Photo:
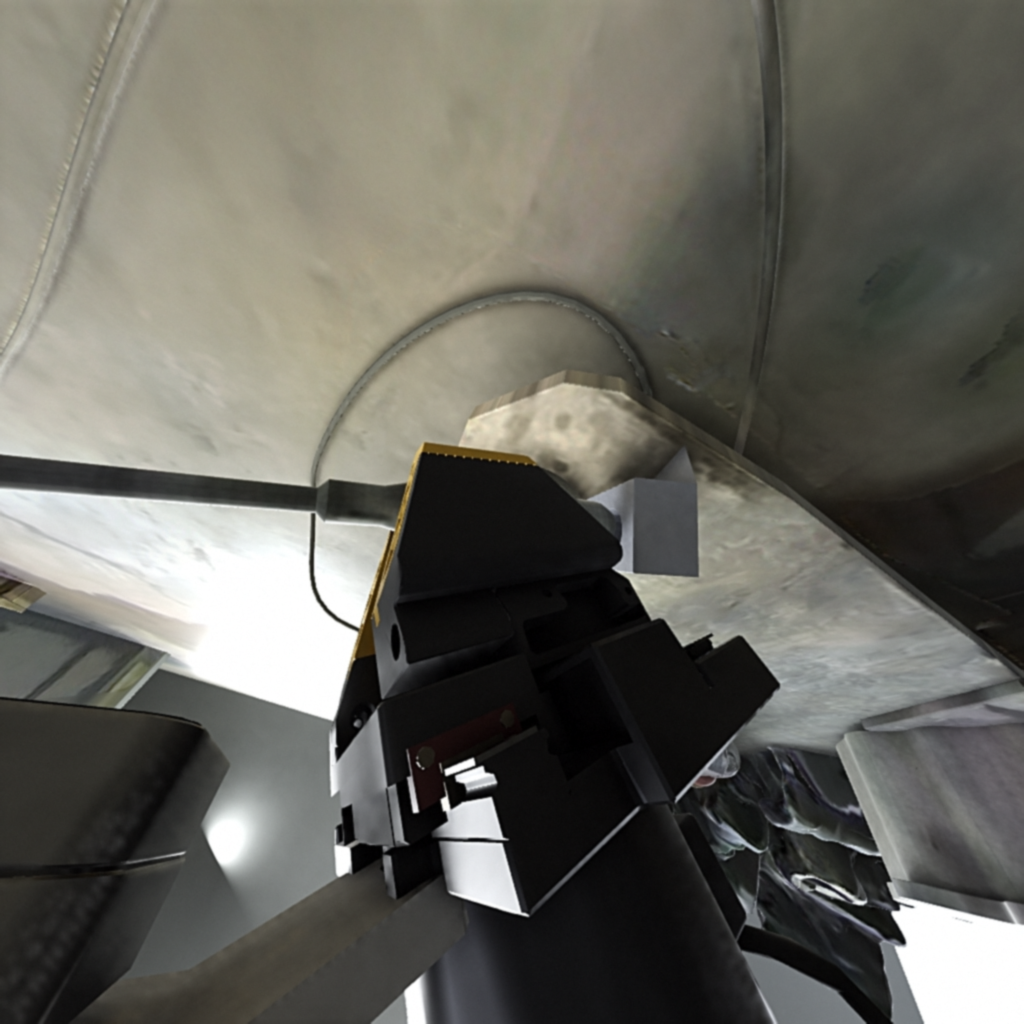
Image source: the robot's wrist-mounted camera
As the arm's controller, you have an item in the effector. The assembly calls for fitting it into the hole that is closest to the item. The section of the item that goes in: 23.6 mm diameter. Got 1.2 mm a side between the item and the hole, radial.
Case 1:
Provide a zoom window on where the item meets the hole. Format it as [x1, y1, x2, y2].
[560, 460, 680, 580]
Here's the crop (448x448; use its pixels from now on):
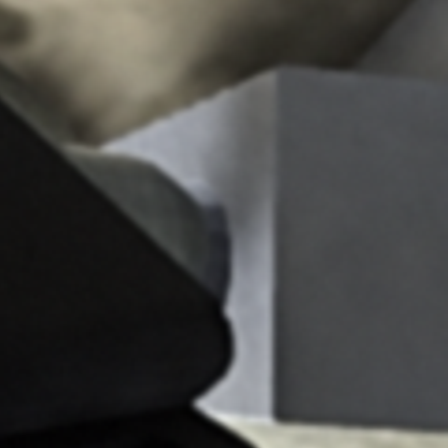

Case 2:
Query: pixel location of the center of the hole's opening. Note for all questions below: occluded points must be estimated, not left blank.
x=187, y=269

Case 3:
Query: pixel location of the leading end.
x=158, y=244

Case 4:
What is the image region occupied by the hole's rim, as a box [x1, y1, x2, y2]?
[149, 178, 231, 360]

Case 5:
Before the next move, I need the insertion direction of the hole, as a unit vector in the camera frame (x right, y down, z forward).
[0.99, 0.08, 0.13]

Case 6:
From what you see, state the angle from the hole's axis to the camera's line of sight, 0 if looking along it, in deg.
65 degrees

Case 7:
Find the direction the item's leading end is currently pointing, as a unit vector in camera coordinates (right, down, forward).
[0.84, 0.08, 0.53]

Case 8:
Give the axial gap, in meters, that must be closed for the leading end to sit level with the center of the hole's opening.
0.0069 m

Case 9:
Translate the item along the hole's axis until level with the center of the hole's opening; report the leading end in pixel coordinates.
x=204, y=248

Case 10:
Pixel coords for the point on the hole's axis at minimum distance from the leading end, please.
x=142, y=265

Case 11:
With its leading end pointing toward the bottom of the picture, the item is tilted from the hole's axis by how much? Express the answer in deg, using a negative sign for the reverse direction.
0

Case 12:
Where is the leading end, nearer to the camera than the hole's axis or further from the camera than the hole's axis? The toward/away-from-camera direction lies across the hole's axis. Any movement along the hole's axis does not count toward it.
Nearer

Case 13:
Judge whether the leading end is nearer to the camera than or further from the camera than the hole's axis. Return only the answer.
Nearer

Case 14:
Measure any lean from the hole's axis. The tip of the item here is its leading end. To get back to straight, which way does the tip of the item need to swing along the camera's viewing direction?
Toward the camera

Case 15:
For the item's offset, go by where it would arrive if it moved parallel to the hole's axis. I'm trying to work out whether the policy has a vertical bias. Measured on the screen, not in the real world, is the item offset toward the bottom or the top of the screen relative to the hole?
Top

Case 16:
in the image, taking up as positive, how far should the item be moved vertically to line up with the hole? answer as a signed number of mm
-3.1 mm
